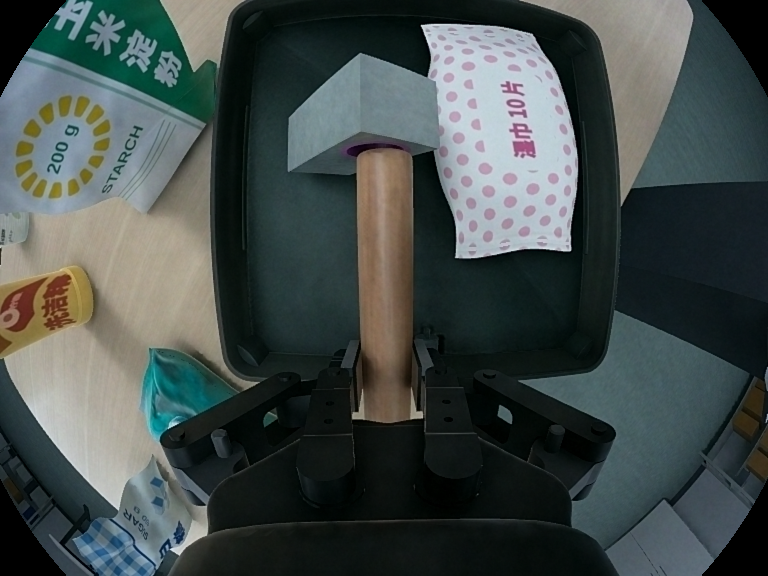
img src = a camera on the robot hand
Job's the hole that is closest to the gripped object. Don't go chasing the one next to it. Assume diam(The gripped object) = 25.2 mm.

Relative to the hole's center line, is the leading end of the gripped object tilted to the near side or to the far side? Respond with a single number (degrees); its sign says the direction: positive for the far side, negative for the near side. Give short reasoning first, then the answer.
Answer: If it were straight, the gripped object would be seen about 76° from end-on
It's seen about 74° from end-on
Its rear end leans 76 - 74 = 2° to the near side, so its leading end points to the far side
Answer: 2
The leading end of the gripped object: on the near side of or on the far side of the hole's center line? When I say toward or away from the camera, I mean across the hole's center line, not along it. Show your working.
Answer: Leading end at x=384, y=154, hole at x=375, y=151
Gap along the axis ≈ 2.5 mm
Pushed straight in, it lands at x=384, y=149
Its miss has a component of 1.7 px to the near side
Scale that way ≈ 0.55 px/mm
Offset = 1.7 / 0.55 = 3.1 mm
Answer: near side
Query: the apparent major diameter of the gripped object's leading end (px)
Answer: 54
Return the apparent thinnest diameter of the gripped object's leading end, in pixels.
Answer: 14
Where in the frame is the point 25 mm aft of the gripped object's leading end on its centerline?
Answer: x=385, y=207
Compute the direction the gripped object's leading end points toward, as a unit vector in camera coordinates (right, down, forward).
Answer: [-0.01, -0.98, -0.18]
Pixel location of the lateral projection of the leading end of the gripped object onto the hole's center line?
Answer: x=375, y=156
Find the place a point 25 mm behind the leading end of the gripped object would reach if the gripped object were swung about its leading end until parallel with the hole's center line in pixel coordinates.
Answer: x=385, y=207
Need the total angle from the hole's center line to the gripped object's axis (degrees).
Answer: 1
